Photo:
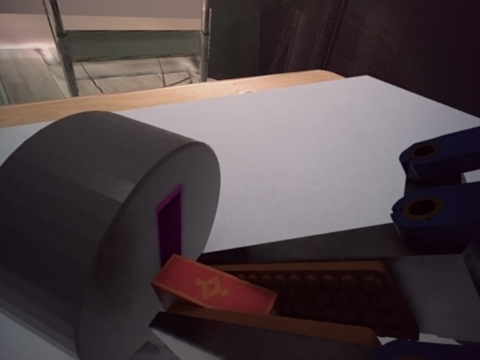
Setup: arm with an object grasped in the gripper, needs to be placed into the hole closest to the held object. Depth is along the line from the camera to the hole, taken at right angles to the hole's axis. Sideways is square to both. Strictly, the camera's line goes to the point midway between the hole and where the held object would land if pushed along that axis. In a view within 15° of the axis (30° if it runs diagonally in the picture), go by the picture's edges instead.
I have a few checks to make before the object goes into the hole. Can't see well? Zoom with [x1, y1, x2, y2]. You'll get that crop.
[0, 90, 270, 360]
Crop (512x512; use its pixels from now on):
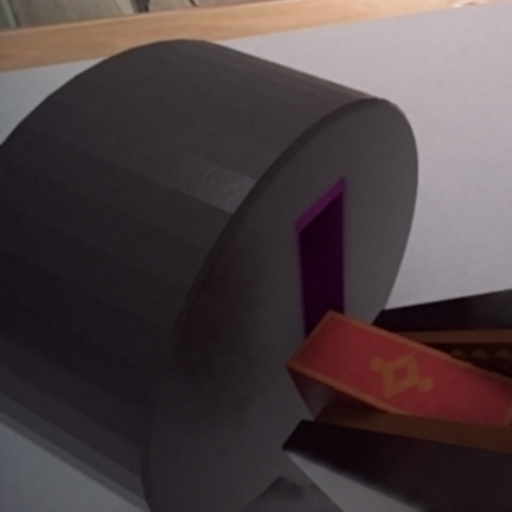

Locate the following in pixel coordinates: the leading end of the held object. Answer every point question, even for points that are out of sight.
(344, 415)

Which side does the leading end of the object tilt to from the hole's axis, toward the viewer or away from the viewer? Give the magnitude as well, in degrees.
away, 13.4 deg

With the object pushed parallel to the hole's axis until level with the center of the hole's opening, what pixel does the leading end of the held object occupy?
(282, 384)

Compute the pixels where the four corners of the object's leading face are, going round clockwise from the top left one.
(329, 308), (387, 450), (357, 503), (282, 365)

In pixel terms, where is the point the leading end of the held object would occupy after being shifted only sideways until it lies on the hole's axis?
(385, 329)

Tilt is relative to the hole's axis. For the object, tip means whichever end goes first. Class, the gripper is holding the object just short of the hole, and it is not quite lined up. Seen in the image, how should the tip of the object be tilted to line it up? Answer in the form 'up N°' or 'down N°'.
up 2.0°

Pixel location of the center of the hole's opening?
(325, 302)

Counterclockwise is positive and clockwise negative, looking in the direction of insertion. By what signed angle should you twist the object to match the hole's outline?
-5.8°

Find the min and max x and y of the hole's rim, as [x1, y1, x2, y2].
[298, 190, 343, 396]

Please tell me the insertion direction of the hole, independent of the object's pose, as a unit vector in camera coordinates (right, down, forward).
[-0.91, -0.32, 0.25]
